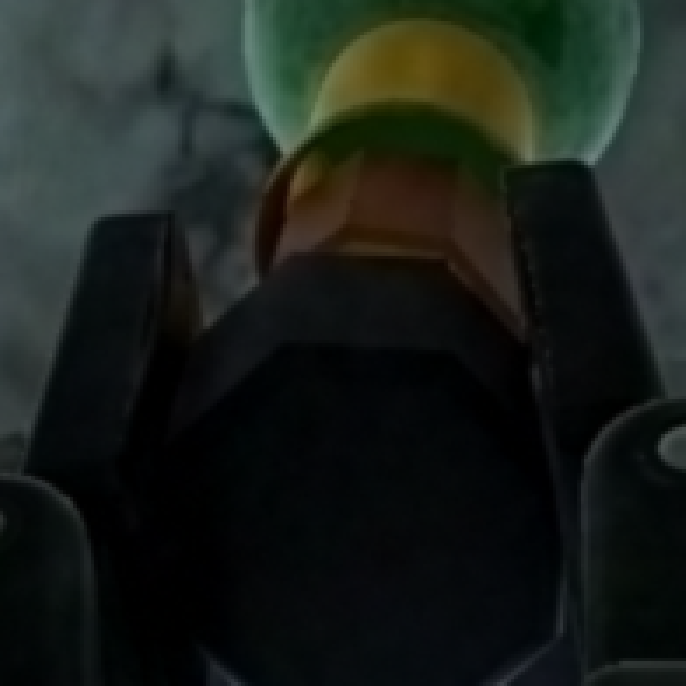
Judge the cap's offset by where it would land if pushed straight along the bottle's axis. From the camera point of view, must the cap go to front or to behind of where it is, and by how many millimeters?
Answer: To behind, 3 mm

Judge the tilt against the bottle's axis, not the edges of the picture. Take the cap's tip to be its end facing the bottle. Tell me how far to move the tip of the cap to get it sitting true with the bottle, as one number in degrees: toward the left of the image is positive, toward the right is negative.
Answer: -4°

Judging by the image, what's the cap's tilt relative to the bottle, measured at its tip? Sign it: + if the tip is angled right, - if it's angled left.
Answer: -4°

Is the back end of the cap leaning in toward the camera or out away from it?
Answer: toward

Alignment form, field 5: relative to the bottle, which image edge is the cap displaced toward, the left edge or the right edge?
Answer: Left edge
